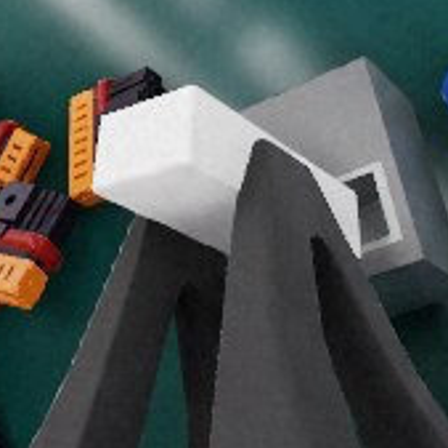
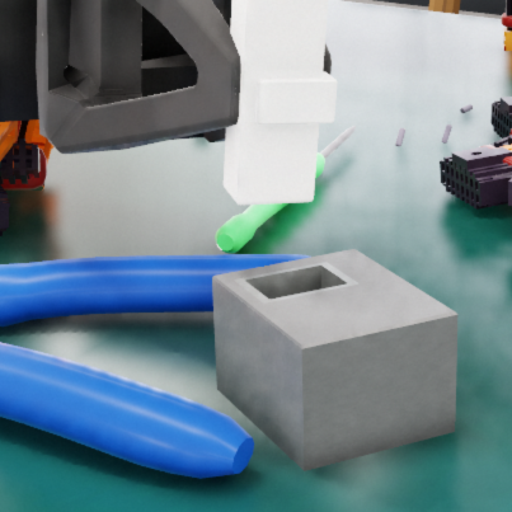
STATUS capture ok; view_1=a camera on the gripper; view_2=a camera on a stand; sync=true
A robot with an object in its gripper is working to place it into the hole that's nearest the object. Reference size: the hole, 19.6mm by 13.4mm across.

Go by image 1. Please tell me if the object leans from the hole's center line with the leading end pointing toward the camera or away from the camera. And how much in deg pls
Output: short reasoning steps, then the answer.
Leading end at (316, 236)
30 mm back along its center line: (216, 179)
If it were straight, that would be at (227, 185)
The difference has a component of 13.6 px away from the camera
At about 5.22 px/mm, that's 13.6 / 5.22 = 2.6 mm
Its tail end leans asin(2.6 / 30) = 5° that way, so its leading end points toward the camera
So: toward, 5°

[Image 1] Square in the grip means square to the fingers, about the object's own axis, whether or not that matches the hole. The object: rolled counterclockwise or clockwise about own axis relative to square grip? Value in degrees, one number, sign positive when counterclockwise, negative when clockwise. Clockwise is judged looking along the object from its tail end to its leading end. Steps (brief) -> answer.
Across its leading end, its midline runs from (314, 203) to (318, 270)
Square in the fingers, that would run from (311, 204) to (322, 269)
So it's rolled about 8° clockwise
So: -8

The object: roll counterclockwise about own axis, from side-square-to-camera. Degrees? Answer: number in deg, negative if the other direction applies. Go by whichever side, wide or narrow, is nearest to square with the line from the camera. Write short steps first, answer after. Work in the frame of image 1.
Across its leading end, its midline runs from (314, 203) to (318, 270)
Square to the camera, that would run from (331, 205) to (301, 267)
So it's rolled about 34° counterclockwise
So: 34

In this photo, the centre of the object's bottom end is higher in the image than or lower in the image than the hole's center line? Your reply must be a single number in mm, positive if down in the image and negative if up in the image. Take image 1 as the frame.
4.9

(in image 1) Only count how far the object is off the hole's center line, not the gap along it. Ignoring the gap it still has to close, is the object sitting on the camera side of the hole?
Yes

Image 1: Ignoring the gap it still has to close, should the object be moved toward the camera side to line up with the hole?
No

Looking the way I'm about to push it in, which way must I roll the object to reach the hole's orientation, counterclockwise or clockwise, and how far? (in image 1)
Counterclockwise, 9°.
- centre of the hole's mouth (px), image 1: (338, 218)
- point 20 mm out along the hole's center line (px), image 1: (291, 188)
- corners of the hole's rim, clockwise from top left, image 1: (290, 202), (372, 170), (390, 235), (302, 265)
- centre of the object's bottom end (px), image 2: (268, 196)
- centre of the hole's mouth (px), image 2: (296, 281)
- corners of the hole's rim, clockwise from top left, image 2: (244, 280), (321, 265), (348, 283), (269, 299)
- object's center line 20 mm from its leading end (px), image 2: (273, 110)
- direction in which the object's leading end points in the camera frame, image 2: [-0.08, 0.92, 0.40]
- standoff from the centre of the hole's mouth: 18.1 mm
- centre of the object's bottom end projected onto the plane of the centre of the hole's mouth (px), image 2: (270, 270)
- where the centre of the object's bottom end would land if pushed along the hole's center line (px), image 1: (358, 259)
